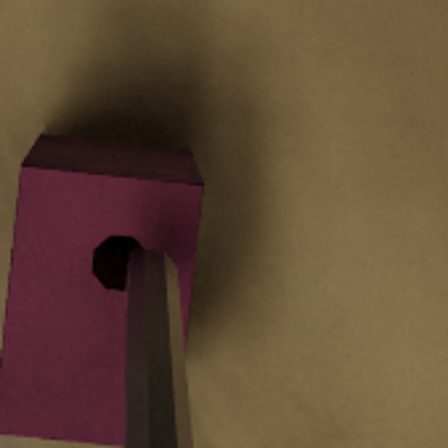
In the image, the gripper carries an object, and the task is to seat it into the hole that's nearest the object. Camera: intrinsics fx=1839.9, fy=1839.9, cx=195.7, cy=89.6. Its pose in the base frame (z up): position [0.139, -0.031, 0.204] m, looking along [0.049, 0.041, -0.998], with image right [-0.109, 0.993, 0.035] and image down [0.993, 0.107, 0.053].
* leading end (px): [151, 272]
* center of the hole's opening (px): [120, 263]
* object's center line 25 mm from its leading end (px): [153, 326]
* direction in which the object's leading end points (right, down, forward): [-0.03, -0.17, 0.98]
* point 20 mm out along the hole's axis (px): [119, 285]

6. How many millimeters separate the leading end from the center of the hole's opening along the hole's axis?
Hard to tell when looking along the axis: probably 3 to 30 mm. A look from the side would settle it.

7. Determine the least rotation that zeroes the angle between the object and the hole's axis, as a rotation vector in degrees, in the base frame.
[1, -7, 0]

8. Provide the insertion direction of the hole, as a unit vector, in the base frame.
[0.00, 0.00, -1.00]

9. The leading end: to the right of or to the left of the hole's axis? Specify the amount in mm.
right, 4.4 mm

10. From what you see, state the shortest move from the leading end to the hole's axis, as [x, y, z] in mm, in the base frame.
[0.3, -4.3, 0.0]

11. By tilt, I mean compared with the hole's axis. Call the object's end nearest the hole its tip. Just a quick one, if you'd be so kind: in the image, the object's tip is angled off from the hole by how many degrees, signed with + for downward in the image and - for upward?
-7°

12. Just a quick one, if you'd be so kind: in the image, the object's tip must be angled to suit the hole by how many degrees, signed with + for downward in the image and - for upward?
+7°

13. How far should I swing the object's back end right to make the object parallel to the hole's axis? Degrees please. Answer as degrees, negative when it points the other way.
0
